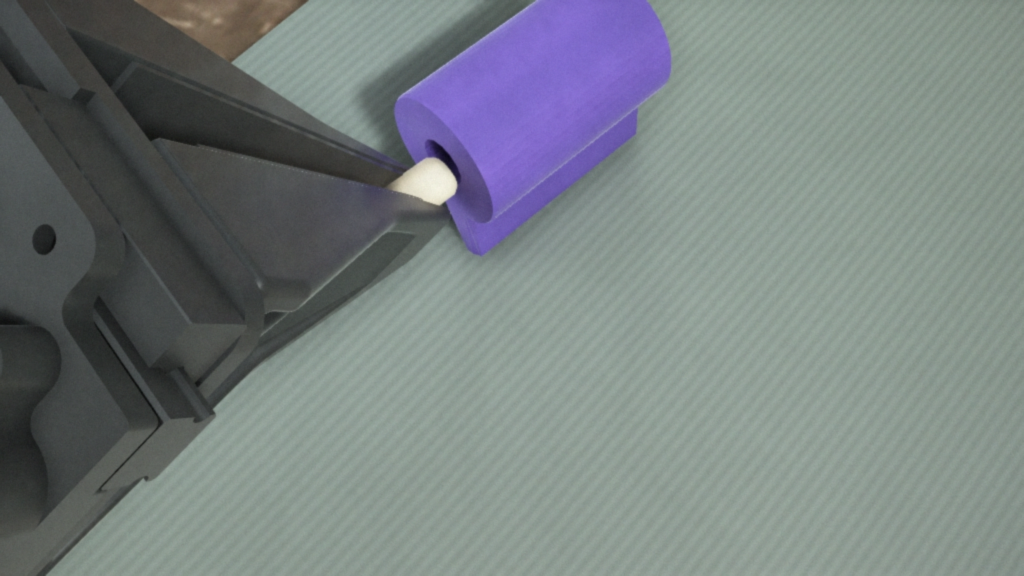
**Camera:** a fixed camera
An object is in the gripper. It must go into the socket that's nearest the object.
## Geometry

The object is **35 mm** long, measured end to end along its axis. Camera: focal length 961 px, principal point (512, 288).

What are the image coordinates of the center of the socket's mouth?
(442, 162)
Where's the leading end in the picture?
(446, 171)
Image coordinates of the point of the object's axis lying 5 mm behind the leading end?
(424, 187)
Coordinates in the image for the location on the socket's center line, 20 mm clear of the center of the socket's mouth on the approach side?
(352, 228)
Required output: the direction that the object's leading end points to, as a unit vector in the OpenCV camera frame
[0.75, -0.59, 0.30]
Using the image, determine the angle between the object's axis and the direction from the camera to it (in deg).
71°
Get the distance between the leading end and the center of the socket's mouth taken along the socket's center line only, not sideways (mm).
0.6 mm
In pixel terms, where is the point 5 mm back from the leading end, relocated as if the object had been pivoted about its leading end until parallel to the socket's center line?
(425, 188)
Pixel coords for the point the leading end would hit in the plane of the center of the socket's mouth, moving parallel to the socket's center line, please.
(449, 169)
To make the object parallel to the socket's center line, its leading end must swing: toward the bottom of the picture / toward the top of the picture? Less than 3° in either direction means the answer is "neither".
neither
